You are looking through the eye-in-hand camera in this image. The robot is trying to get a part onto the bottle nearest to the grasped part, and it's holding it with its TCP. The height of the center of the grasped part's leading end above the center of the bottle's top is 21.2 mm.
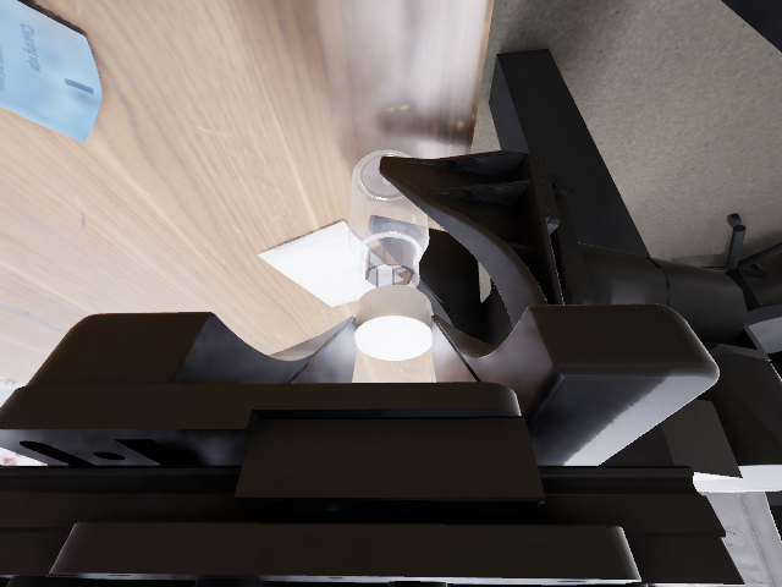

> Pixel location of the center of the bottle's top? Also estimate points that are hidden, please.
(389, 276)

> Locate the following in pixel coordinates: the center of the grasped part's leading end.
(393, 309)

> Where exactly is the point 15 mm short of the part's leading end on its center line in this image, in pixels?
(393, 335)

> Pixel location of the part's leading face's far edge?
(393, 331)

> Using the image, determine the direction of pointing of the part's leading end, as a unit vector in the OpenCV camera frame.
[0.01, -0.75, 0.66]

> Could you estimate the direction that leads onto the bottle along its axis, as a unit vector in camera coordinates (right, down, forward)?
[-0.01, -0.86, 0.50]

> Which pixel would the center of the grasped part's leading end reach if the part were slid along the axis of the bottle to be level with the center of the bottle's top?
(393, 273)

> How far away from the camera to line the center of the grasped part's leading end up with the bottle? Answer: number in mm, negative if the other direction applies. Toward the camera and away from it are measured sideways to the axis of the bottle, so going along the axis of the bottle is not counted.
2.9

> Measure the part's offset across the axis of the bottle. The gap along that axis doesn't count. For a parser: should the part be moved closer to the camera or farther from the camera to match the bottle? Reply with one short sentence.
It should be moved farther from the camera.

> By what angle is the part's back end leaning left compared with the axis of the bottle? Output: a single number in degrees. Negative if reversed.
1

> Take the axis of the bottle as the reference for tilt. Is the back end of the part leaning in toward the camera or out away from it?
toward
